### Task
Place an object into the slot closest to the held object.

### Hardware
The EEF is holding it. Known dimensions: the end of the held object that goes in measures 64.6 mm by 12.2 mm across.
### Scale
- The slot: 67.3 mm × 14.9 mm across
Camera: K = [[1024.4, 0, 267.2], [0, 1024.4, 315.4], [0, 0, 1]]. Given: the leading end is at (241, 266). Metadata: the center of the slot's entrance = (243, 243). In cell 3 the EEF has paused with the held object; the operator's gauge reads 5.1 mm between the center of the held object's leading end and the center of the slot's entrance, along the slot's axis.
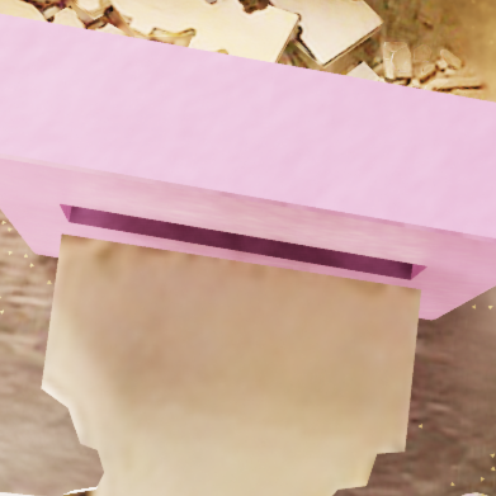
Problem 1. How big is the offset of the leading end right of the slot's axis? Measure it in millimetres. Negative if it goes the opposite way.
0.4
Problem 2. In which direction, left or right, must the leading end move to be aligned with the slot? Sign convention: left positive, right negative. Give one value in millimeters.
0.4
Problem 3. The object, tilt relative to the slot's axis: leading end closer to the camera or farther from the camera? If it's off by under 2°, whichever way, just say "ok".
ok
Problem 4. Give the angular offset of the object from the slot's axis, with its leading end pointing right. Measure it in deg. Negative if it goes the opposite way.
-0.8
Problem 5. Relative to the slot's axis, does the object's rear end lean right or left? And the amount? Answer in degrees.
0.8° right
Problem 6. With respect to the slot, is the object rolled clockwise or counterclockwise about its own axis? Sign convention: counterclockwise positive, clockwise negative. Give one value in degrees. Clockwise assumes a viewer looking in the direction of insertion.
-0.4
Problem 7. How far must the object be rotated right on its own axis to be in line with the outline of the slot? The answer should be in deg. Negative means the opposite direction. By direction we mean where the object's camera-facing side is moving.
-0.4
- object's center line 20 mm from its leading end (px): (225, 374)
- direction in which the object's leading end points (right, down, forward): [0.14, -0.98, 0.16]
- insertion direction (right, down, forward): [0.15, -0.98, 0.14]
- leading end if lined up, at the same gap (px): (238, 270)
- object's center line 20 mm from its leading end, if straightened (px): (224, 374)
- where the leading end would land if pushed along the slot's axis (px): (246, 239)
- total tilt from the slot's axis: 1.1°
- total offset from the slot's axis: 4.1 mm
